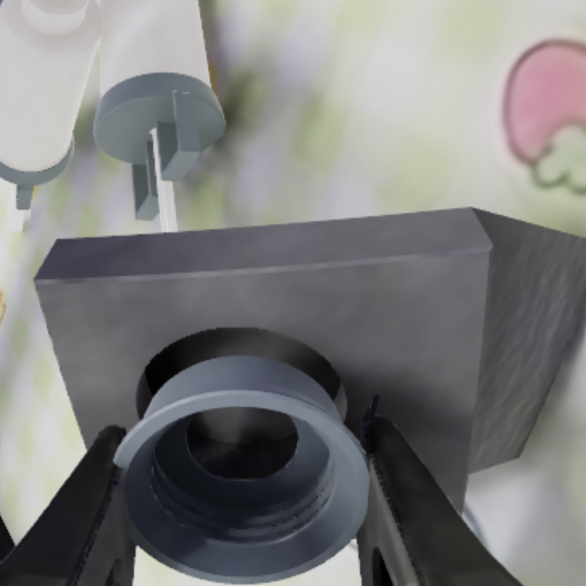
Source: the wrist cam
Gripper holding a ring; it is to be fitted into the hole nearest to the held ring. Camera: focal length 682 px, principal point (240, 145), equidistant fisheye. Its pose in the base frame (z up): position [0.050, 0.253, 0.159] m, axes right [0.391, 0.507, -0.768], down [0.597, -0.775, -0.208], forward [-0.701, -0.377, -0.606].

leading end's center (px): (242, 438)
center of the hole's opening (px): (240, 410)
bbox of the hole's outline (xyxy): [136, 326, 346, 479]
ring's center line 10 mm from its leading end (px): (241, 477)
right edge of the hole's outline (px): (345, 414)
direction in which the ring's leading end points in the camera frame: [0.02, -0.19, 0.98]
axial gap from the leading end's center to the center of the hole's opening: 6 mm
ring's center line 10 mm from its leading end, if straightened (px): (239, 485)
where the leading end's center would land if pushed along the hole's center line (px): (243, 411)

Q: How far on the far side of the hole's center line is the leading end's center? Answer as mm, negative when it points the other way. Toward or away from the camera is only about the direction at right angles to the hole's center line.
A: 0

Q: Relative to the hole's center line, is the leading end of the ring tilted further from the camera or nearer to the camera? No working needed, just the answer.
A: further

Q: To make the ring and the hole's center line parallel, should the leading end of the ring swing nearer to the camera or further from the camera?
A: nearer

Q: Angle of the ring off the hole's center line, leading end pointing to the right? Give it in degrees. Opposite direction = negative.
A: -1

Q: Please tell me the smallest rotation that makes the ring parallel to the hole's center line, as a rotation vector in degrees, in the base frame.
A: [5, 4, -8]

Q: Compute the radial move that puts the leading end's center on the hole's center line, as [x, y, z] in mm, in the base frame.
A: [-0.2, -0.2, 0.4]
